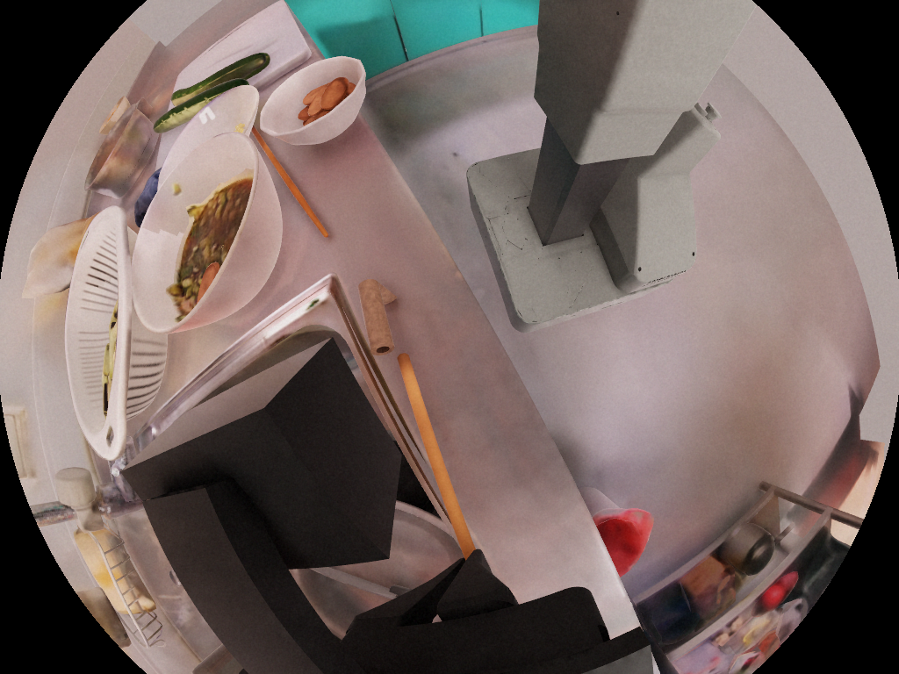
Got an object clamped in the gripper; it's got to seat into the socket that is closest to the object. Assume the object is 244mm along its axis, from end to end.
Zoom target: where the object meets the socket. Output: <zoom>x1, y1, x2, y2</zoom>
<zoom>360, 320, 460, 420</zoom>
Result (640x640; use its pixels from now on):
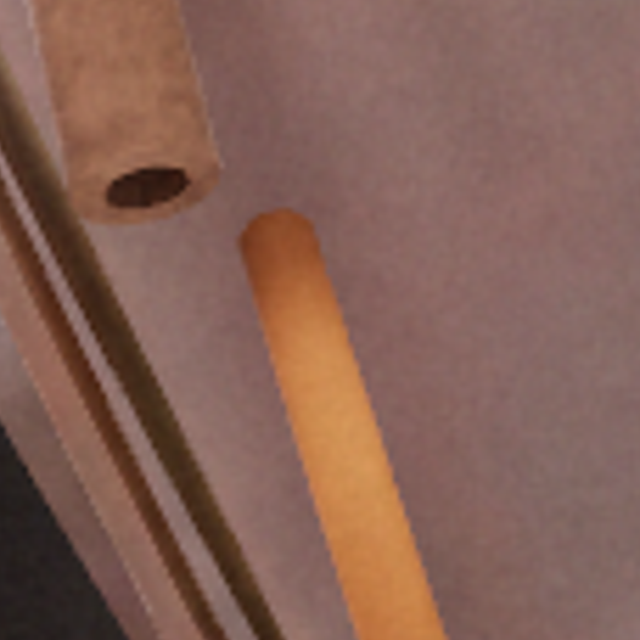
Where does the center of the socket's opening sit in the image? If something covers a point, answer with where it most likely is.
(146, 188)
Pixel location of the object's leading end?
(271, 222)
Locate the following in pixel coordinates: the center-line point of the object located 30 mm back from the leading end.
(368, 536)
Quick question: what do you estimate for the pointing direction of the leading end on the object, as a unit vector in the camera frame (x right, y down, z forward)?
[-0.32, -0.85, 0.42]
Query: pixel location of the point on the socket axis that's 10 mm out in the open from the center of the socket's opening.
(171, 288)
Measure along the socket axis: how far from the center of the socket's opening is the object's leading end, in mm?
5.5 mm
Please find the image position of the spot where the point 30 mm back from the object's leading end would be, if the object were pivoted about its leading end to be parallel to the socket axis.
(361, 537)
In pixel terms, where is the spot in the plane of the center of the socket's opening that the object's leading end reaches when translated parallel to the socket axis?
(256, 169)
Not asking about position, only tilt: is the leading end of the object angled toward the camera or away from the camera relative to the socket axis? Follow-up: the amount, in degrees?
Toward, 1 degree
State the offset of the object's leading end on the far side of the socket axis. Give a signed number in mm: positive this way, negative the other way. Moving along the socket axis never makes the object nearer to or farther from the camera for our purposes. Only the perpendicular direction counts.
1.8
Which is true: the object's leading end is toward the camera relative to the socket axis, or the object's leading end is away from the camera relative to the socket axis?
Away
